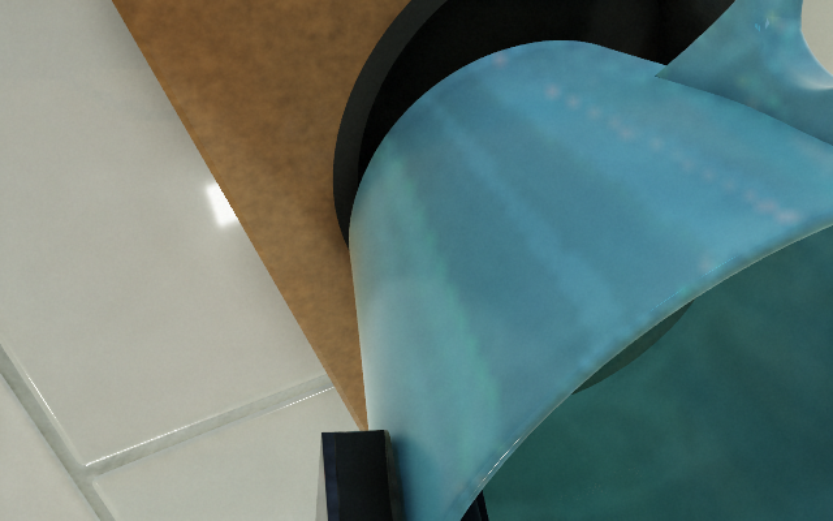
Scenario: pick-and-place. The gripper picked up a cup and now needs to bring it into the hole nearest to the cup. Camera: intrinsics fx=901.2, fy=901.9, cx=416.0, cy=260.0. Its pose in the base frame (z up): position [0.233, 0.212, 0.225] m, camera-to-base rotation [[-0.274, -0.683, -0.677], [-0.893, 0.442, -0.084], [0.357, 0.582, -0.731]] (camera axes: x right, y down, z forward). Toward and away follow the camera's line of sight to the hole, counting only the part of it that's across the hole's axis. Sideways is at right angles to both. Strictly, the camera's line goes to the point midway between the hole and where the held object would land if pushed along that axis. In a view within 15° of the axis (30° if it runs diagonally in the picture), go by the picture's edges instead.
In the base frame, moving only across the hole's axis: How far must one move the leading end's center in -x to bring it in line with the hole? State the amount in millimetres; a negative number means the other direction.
-5
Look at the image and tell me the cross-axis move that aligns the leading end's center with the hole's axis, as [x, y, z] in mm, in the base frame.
[4.6, -11.0, 0.0]
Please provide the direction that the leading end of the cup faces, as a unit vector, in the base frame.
[-0.01, 0.00, -1.00]
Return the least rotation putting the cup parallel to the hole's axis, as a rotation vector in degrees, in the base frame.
[0, -1, 0]
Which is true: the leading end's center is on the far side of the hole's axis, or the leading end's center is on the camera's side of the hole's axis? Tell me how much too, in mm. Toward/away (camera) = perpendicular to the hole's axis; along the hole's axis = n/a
0 mm
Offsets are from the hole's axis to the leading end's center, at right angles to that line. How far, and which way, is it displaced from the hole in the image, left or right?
12 mm left
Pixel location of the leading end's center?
(512, 201)
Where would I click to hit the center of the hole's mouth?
(554, 145)
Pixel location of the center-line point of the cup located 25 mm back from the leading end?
(581, 286)
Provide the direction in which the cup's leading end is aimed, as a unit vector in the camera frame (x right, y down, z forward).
[-0.35, -0.58, 0.74]
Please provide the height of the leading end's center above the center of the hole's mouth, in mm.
3
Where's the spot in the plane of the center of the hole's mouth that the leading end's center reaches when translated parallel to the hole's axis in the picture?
(504, 191)
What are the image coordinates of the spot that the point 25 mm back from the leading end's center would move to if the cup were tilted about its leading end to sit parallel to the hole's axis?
(582, 286)
